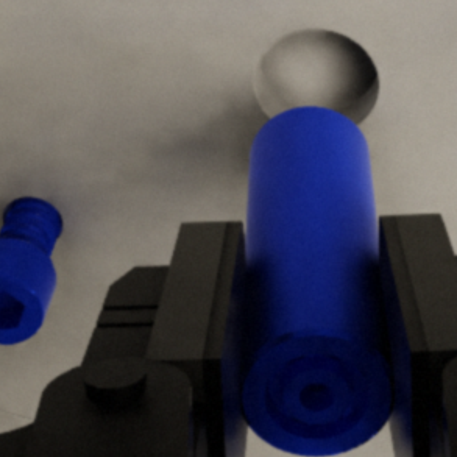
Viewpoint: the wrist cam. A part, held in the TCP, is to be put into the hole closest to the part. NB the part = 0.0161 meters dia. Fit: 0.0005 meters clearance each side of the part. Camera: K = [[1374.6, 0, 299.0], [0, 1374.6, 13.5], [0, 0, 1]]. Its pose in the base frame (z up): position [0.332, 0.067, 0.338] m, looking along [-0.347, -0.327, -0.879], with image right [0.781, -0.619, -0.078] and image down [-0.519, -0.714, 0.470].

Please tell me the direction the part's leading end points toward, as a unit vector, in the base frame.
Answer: [-0.12, -0.01, -0.99]

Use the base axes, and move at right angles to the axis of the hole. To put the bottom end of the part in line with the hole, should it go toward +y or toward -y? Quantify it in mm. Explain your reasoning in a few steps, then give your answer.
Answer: Move to the right ≈ -0.4 mm, along [0.72, -0.70, 0.00]
Move further from the camera ≈ -5.4 mm, along [-0.70, -0.72, 0.00]
y: -0.4 × -0.7 + -5.4 × -0.72 = 4.2 mm
Answer: 4.2 mm +y

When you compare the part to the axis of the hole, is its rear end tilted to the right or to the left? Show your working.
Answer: Leading end at (309, 158)
30 mm back along its center line: (313, 287)
If it were straight, that would be at (290, 305)
The difference has a component of 20.1 px to the right
At about 8.75 px/mm, that's 20.1 / 8.75 = 2.3 mm
Its rear end leans asin(2.3 / 30) = 4° that way, so its leading end points to the left
Answer: Right

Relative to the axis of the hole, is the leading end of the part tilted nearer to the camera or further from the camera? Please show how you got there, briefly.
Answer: If it were straight, the part would be seen about 34° from end-on
It's seen about 29° from end-on
Its rear end leans 34 - 29 = 5° nearer to the camera, so its leading end points further from the camera
Answer: Further

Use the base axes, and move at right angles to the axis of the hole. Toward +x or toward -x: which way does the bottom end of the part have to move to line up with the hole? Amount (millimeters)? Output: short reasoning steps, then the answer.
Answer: Move to the right ≈ -0.4 mm, along [0.72, -0.70, 0.00]
Move further from the camera ≈ -5.4 mm, along [-0.70, -0.72, 0.00]
x: -0.4 × 0.72 + -5.4 × -0.7 = 3.5 mm
Answer: 3.5 mm +x

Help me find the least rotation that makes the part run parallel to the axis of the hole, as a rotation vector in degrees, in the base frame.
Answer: [1, -7, 0]

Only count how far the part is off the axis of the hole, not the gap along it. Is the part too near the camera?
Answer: No

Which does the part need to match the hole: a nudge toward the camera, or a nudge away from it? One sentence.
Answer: It needs a nudge toward the camera.

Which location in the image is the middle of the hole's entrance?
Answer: (315, 84)

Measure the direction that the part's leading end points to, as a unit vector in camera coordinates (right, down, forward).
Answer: [-0.01, -0.39, 0.92]

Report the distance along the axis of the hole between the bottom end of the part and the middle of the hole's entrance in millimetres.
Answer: 10.1 mm

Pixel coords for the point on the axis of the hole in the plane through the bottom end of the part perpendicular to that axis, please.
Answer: (310, 124)

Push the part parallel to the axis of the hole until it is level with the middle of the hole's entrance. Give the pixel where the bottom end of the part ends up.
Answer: (314, 117)

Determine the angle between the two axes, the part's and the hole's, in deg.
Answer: 7
